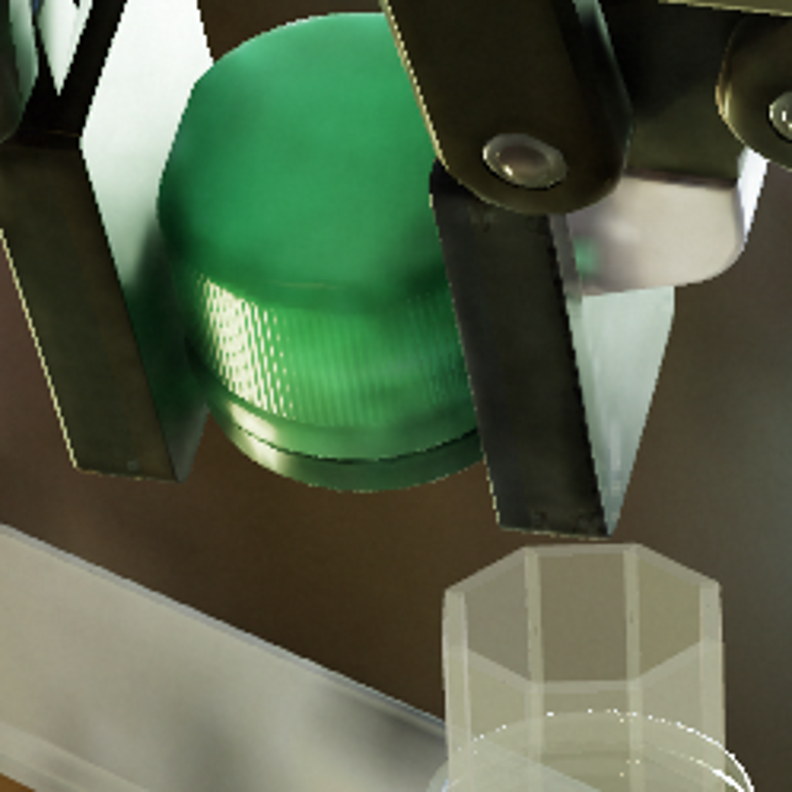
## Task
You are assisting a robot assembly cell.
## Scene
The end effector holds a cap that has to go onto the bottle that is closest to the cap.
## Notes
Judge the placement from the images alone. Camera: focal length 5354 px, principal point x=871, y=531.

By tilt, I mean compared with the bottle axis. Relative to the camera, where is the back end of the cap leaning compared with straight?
Toward the camera
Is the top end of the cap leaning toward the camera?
Yes
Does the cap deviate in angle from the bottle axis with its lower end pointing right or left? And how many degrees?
5° right
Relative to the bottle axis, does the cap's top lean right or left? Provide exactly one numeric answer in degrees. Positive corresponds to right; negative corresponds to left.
-5
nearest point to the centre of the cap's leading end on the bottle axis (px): x=573, y=337
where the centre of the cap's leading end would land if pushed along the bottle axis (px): x=397, y=626
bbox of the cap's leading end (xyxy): [199, 204, 565, 493]
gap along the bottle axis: 22.7 mm
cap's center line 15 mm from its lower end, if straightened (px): x=371, y=150
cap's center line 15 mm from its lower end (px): x=353, y=204
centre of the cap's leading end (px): x=382, y=345
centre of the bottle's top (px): x=582, y=616
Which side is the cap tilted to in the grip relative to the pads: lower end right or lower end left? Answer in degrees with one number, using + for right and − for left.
-1
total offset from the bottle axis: 13.1 mm
